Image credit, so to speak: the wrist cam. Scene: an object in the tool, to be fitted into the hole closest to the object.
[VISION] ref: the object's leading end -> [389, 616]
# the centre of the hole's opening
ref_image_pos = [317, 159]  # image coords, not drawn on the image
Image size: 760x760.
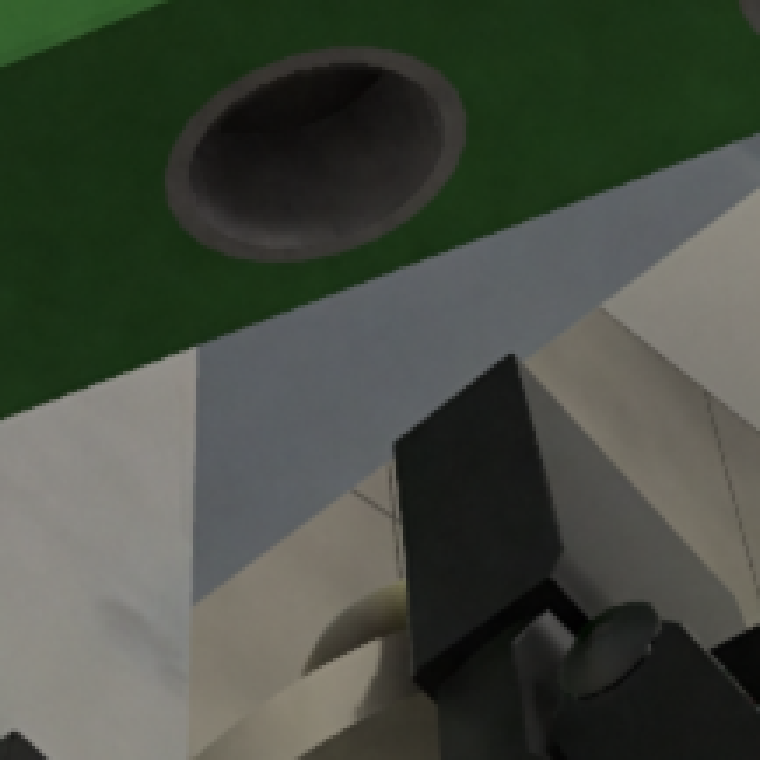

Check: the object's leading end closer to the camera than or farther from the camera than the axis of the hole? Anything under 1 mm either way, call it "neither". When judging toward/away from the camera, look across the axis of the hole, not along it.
Farther
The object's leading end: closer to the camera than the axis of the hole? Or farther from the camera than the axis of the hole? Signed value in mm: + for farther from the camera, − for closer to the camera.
+7.6
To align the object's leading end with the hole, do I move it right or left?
Right
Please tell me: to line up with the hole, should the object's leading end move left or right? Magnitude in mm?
Right, 3.8 mm
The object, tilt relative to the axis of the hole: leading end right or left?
Left
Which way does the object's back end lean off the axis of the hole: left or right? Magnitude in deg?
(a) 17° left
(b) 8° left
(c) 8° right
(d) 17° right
c
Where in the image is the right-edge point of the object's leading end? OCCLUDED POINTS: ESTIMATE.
[480, 574]
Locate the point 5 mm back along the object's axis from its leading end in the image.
[426, 693]
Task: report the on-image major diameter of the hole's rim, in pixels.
265 px
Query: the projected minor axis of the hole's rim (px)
172 px
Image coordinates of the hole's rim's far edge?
[340, 238]
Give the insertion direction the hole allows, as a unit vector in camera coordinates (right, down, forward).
[-0.22, -0.77, 0.60]
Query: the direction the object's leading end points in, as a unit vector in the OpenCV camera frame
[-0.36, -0.72, 0.59]
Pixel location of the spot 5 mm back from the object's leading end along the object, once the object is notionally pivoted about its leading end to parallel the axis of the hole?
[413, 698]
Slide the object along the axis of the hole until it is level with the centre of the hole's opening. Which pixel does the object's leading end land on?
[280, 258]
